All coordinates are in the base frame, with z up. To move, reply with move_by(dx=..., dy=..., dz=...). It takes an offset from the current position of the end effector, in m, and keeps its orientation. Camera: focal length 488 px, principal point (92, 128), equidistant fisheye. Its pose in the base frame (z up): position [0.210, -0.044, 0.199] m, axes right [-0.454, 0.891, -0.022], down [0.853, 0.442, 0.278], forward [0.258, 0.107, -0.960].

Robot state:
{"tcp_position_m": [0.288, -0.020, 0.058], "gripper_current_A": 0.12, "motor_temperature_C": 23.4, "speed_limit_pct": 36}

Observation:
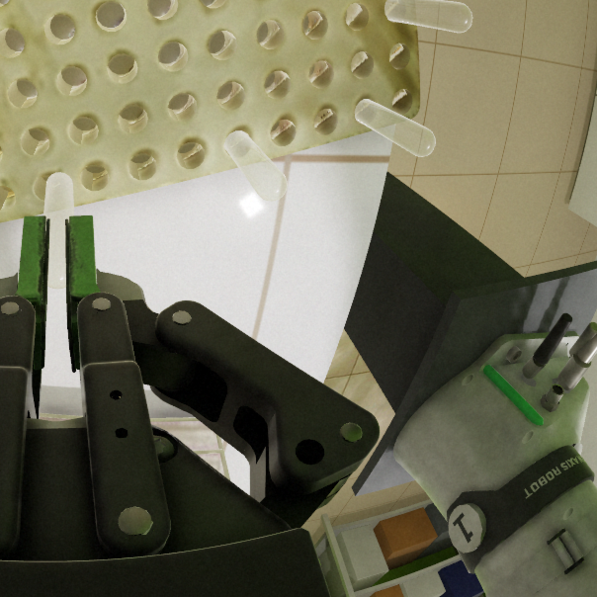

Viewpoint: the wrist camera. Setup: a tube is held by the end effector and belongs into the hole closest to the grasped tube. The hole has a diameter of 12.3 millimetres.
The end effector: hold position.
move_by(dx=0.000, dy=0.000, dz=0.000)
